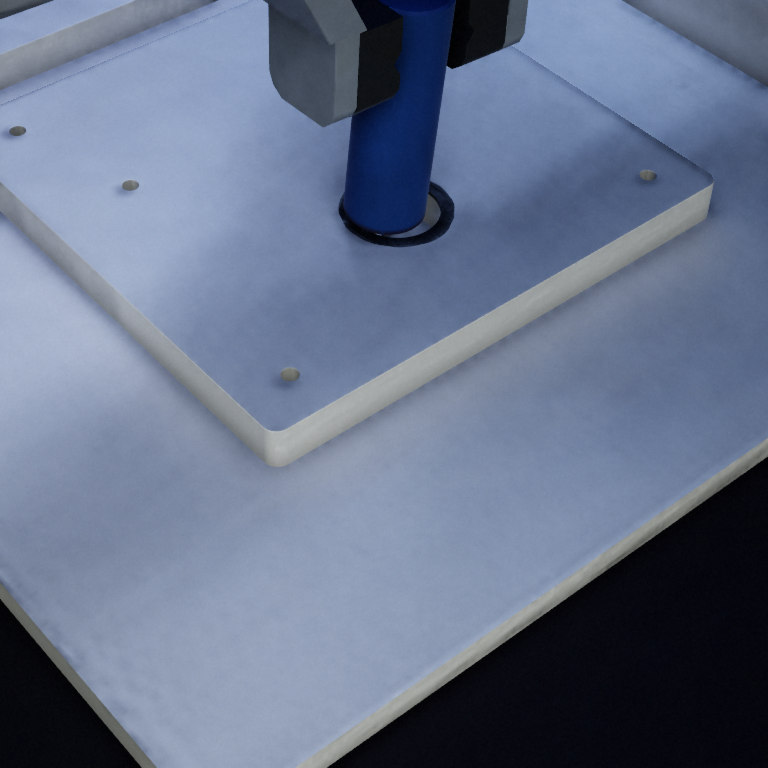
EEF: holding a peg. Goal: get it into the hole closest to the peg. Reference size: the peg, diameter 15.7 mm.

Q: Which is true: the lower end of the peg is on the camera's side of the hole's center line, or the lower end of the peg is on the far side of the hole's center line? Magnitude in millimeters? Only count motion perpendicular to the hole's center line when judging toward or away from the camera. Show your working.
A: Leading end at (384, 209), hole at (396, 209)
Gap along the axis ≈ 3.5 mm
Pushed straight in, it lands at (383, 223)
Its miss has a component of 14.7 px towards the camera
Scale that way ≈ 3.3 px/mm
Offset = 14.7 / 3.3 = 4.5 mm
Answer: Camera's side, 4.5 mm
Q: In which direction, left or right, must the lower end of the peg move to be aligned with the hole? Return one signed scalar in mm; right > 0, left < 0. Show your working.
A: Leading end at (384, 209), hole at (396, 209)
Gap along the axis ≈ 3.5 mm
Pushed straight in, it lands at (383, 223)
Its miss has a component of 12.2 px left
Scale that way ≈ 5.2 px/mm
Offset = 12.2 / 5.2 = 2.3 mm
Answer: 2.3
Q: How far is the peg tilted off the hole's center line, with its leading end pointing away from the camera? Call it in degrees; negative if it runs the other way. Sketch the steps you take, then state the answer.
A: Leading end at (384, 209)
30 mm back along its center line: (399, 79)
If it were straight, that would be at (387, 76)
The difference has a component of 2.6 px towards the camera
At about 3.26 px/mm, that's 2.6 / 3.26 = 0.8 mm
Its rear end leans asin(0.8 / 30) = 2° that way, so its leading end points away from the camera
Answer: 2
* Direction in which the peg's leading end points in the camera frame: [-0.09, 0.68, 0.72]
